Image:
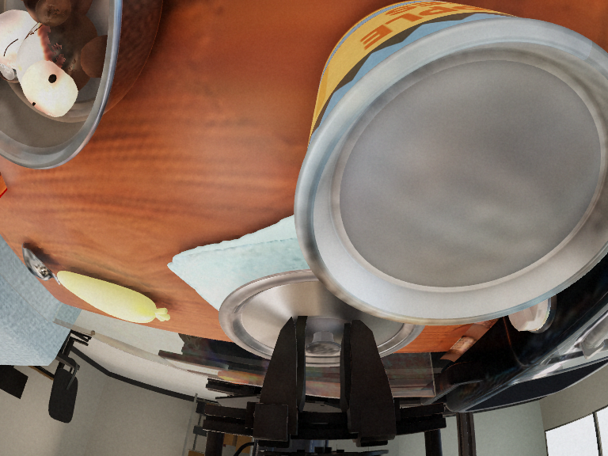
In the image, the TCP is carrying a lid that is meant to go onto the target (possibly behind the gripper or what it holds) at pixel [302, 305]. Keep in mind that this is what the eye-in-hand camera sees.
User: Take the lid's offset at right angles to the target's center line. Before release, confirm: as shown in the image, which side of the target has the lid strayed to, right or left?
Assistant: Right
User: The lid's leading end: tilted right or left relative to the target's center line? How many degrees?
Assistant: Left, 3 deg
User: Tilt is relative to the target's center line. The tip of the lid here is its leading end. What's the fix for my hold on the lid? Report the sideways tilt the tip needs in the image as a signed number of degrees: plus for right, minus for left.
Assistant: 3°
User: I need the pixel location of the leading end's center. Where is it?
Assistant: (323, 326)
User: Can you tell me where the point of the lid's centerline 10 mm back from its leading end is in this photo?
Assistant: (323, 345)
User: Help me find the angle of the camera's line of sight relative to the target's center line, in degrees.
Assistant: 60 deg
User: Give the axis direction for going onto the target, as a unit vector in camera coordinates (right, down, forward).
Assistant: [0.09, -0.71, 0.70]
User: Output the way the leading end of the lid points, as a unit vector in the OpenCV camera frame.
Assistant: [0.03, -0.70, 0.72]
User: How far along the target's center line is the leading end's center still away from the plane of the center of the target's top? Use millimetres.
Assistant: 12.8 mm
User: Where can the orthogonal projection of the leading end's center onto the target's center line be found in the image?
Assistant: (299, 326)
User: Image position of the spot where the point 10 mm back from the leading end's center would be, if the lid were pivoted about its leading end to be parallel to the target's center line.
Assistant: (322, 345)
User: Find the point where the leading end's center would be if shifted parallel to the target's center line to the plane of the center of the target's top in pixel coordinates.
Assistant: (324, 304)
